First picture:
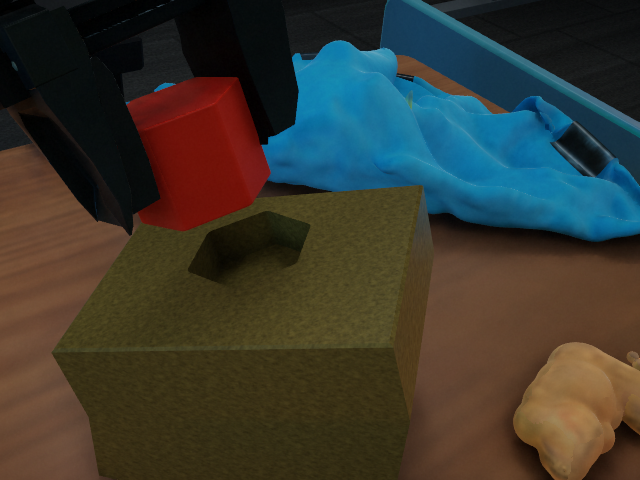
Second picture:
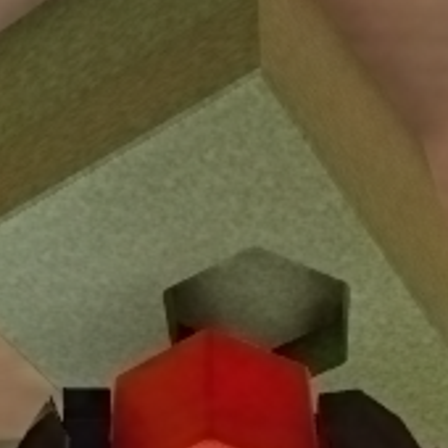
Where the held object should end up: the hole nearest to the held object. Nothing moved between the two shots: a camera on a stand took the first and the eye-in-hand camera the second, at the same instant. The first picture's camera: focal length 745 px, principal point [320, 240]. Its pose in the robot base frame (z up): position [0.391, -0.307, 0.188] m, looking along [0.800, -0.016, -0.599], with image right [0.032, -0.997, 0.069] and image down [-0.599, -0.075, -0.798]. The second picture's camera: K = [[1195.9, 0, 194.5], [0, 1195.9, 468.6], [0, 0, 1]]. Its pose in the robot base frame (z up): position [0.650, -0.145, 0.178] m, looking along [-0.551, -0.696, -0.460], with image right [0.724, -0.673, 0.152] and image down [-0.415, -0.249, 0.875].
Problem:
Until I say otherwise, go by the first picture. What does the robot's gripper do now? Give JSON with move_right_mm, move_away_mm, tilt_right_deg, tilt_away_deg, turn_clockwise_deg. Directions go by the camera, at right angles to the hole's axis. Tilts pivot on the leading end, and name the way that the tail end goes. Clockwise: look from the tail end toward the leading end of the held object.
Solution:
{"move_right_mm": 6.2, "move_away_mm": 3.8, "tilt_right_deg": 2, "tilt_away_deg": -6, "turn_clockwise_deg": 0}
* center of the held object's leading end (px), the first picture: [207, 198]
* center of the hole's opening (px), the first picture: [249, 247]
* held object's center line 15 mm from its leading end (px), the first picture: [186, 145]
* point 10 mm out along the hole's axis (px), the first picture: [239, 217]
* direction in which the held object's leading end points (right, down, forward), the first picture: [0.28, 0.84, 0.46]
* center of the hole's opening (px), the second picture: [257, 327]
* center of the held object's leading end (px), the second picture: [214, 413]
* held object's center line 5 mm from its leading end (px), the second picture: [214, 433]
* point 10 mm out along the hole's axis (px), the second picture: [257, 367]
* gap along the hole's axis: 20.6 mm
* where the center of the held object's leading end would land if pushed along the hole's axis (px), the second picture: [215, 328]
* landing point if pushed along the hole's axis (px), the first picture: [230, 261]
